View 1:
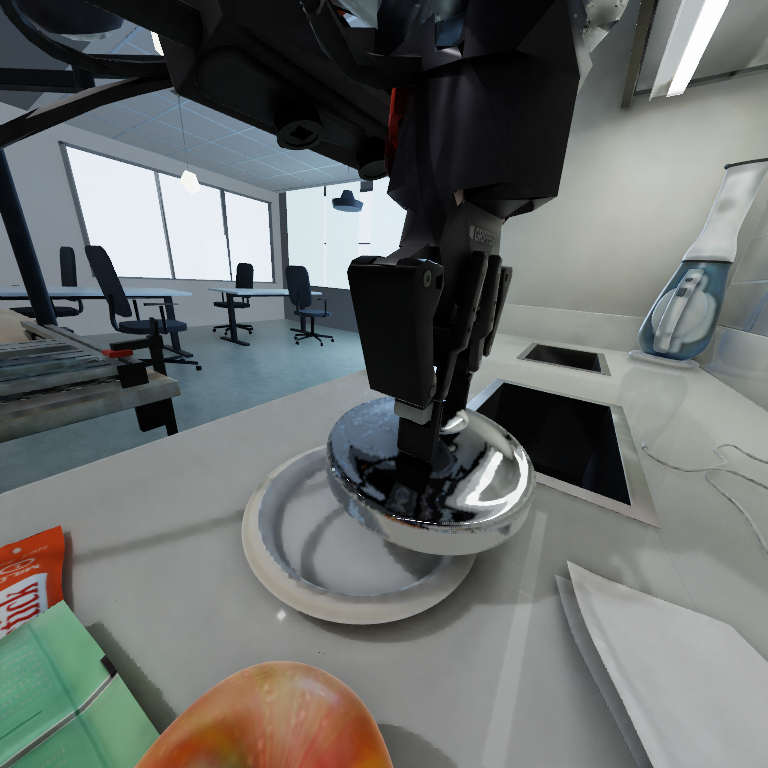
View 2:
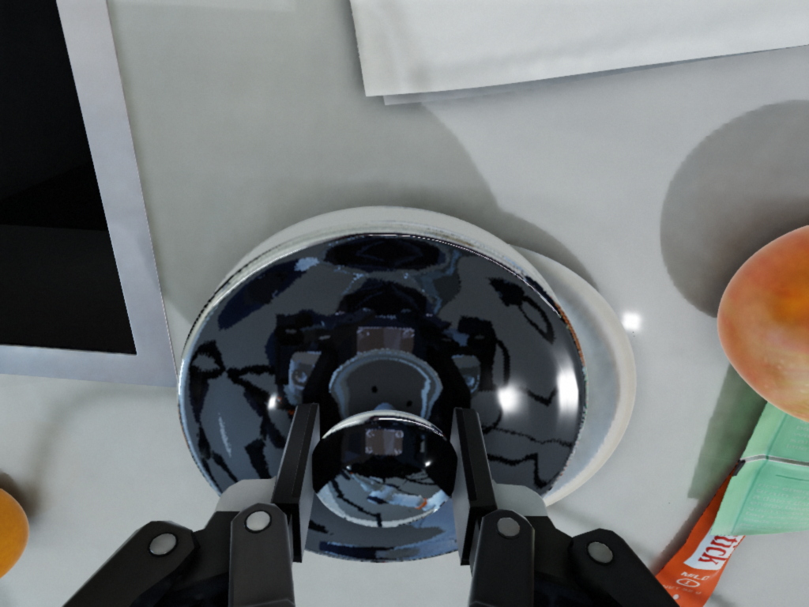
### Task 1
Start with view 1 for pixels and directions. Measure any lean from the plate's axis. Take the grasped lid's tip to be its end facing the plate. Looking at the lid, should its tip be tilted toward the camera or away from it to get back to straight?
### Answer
toward
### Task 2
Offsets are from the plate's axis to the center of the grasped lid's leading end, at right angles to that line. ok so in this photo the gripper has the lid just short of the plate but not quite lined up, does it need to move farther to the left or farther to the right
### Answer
farther to the left
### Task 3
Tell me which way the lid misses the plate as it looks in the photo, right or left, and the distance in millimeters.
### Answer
Right, 37.0 millimeters
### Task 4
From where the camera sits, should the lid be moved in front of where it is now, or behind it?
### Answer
in front
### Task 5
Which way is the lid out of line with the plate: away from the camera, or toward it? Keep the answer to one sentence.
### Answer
It is out of line away from the camera.
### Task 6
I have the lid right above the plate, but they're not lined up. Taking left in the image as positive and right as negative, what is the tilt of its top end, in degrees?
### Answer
-2°
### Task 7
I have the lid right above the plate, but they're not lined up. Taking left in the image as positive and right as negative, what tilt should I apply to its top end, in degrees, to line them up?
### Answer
2°
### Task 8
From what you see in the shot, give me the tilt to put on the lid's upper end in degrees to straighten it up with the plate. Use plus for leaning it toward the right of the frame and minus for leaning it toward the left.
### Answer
-2°
